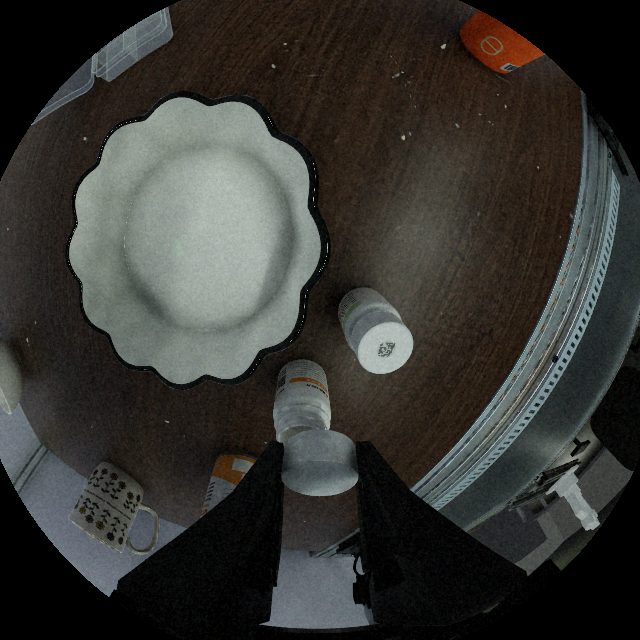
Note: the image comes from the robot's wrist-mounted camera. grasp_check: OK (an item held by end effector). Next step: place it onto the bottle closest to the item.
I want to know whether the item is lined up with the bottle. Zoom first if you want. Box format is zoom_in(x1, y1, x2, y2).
zoom_in(240, 330, 410, 500)
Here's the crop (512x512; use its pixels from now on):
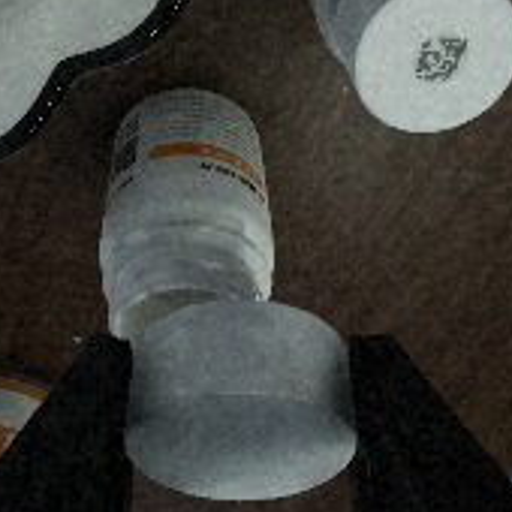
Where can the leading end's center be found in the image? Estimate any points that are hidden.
(240, 365)
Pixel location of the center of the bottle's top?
(186, 333)
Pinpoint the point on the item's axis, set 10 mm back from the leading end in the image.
(240, 424)
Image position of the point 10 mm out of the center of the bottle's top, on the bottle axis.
(187, 380)
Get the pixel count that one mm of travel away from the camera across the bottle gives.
3.7
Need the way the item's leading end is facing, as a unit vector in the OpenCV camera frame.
[0.00, -0.38, 0.93]
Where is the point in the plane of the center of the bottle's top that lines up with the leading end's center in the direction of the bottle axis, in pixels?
(234, 281)
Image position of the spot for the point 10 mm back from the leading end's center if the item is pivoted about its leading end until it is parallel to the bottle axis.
(245, 424)
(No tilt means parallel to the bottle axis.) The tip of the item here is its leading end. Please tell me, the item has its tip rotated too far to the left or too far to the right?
Too far to the right.
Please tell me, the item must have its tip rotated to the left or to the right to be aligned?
To the left.
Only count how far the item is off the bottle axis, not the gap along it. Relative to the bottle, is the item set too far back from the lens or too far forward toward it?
Too far forward toward the lens, 12.8 mm.
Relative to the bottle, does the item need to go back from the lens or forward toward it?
Back from the lens, 12.8 mm.
